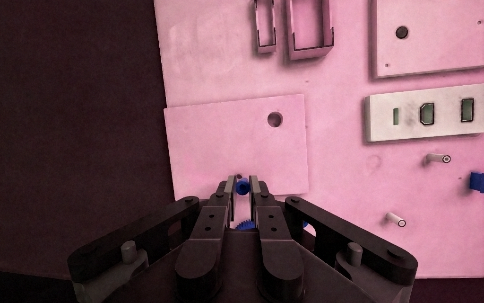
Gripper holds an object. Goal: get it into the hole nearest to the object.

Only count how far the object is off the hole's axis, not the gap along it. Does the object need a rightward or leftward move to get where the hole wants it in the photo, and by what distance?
Leftward, 7.2 mm

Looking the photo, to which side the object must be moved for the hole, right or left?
Left

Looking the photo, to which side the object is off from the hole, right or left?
Right

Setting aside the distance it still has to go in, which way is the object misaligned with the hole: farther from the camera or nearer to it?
Nearer
